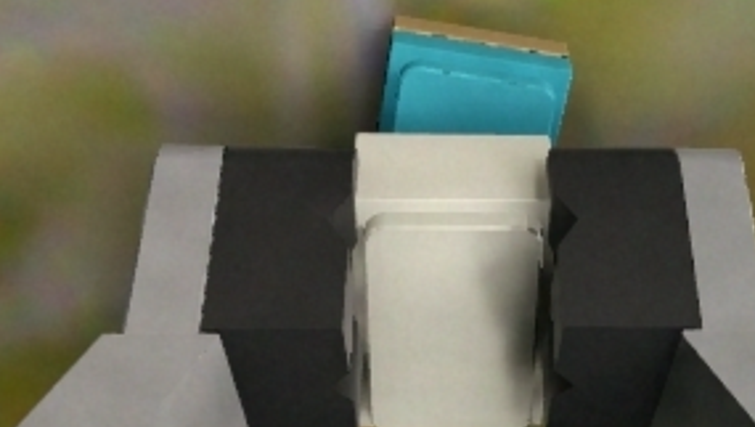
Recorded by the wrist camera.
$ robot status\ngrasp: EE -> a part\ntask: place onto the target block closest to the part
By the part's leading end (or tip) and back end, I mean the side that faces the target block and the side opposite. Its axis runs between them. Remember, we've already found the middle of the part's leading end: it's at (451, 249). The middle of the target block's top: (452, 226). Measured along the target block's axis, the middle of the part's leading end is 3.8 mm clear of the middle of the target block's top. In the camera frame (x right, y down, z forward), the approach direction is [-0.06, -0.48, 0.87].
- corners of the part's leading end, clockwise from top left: (356, 132), (549, 134), (535, 351), (365, 351)
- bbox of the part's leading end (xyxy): [356, 132, 549, 351]
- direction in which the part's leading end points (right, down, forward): [-0.05, -0.56, 0.82]
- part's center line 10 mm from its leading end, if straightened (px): (452, 315)
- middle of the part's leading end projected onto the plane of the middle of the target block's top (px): (451, 227)
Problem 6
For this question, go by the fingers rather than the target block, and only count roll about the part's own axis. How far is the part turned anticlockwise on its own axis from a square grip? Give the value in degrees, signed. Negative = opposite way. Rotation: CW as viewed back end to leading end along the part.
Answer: 0
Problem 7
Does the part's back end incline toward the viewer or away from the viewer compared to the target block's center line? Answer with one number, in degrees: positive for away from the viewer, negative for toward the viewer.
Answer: 5
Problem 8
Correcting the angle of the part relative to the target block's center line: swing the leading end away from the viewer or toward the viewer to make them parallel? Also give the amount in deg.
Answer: 5° away
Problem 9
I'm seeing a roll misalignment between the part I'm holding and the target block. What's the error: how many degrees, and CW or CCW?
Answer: 9° CCW
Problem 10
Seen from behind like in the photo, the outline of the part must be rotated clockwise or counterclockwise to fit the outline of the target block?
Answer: clockwise
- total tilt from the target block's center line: 5°
